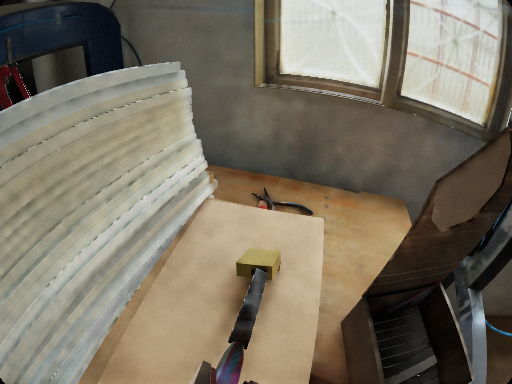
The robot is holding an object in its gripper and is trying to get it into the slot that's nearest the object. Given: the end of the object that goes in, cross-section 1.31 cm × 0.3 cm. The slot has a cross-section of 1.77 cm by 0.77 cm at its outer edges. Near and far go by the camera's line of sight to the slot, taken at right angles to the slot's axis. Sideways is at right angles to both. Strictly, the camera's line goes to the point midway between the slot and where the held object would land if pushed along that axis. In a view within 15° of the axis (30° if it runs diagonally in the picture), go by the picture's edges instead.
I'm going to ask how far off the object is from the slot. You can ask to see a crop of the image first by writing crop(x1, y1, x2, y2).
crop(200, 230, 300, 330)
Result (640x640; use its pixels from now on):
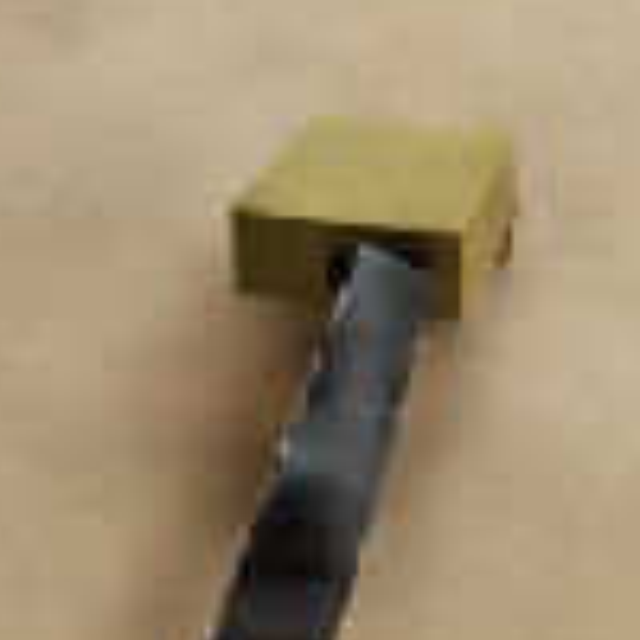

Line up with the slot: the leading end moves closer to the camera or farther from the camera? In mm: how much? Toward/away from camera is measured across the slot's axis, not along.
3.9 mm farther

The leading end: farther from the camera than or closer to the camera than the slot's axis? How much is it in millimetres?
3.9 mm closer

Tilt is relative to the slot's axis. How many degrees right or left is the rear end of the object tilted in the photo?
7° right.

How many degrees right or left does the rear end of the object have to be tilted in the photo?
7° left.

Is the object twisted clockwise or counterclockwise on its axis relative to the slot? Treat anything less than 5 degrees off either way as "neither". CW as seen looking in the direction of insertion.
clockwise

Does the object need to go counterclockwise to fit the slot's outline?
Yes
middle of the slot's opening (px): [378, 275]
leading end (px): [396, 265]
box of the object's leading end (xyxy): [355, 240, 438, 288]
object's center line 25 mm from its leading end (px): [370, 347]
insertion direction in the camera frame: [0.29, -0.11, 0.95]
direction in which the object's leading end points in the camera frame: [0.17, -0.14, 0.98]
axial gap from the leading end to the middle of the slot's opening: 0.9 mm
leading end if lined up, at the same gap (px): [377, 278]
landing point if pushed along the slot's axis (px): [398, 262]
